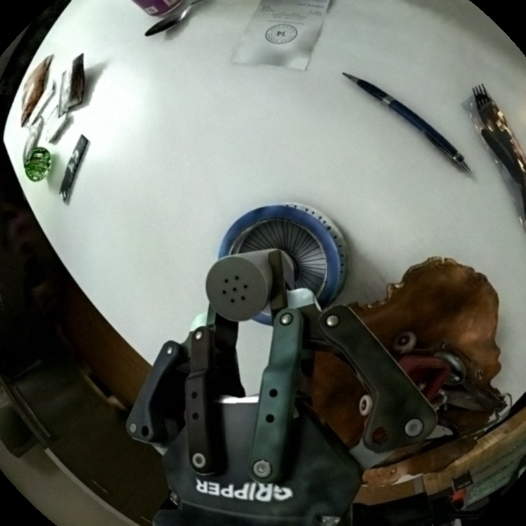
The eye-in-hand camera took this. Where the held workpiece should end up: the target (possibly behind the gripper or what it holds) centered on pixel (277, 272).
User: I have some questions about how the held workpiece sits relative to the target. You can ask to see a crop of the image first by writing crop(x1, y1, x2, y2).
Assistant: crop(200, 230, 330, 360)
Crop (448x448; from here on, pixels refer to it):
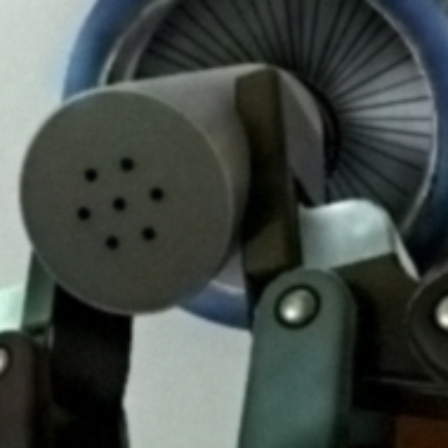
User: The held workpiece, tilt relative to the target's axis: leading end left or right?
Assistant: right
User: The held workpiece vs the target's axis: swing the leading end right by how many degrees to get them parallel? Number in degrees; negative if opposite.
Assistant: -2
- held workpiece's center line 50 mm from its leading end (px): [185, 169]
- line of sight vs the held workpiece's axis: 15°
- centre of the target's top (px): [268, 145]
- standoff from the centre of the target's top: 7 mm
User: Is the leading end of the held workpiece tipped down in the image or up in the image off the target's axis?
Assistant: down
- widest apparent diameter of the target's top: 126 px
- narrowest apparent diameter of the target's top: 119 px
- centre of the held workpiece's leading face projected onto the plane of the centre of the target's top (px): [259, 126]
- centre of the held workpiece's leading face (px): [253, 133]
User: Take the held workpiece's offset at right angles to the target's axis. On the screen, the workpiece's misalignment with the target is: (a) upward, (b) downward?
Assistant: (a) upward
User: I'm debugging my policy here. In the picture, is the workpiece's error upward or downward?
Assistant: Upward
